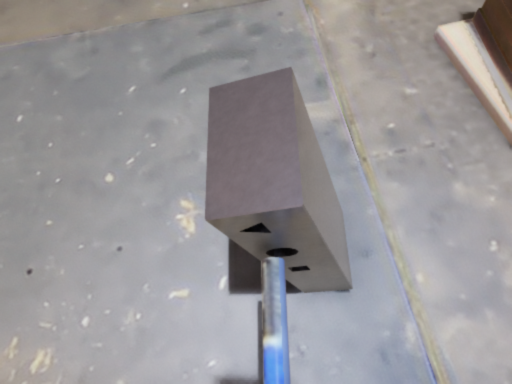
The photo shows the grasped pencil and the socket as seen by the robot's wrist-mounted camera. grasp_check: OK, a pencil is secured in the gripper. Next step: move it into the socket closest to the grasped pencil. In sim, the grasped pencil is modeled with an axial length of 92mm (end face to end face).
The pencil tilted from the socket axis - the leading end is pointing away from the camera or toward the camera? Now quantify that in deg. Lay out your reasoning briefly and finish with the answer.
If it were straight, the pencil would be seen about 76° from end-on
It's seen about 71° from end-on
Its tail end leans 76 - 71 = 5° toward the camera, so its leading end points away from the camera
=> away, 5°
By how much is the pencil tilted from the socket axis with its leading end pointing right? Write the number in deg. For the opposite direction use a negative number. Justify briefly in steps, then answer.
Leading end at (272, 260)
30 mm back along its center line: (276, 350)
If it were straight, that would be at (276, 351)
The difference has a component of 0.8 px left
At about 3.09 px/mm, that's 0.8 / 3.09 = 0.3 mm
Its tail end leans asin(0.3 / 30) = 1° that way, so its leading end points right
=> 1
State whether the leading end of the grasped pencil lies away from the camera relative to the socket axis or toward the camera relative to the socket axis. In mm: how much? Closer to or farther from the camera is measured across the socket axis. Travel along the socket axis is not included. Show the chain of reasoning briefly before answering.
Leading end at (272, 260), socket at (282, 252)
Gap along the axis ≈ 3.8 mm
Pushed straight in, it lands at (272, 250)
Its miss has a component of 2.4 px toward the camera
Scale that way ≈ 0.74 px/mm
Offset = 2.4 / 0.74 = 3.2 mm
=> toward, 3.2 mm
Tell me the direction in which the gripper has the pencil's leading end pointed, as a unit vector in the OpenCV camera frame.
[-0.01, -0.87, 0.49]
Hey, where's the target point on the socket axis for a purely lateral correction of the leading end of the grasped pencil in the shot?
(282, 262)
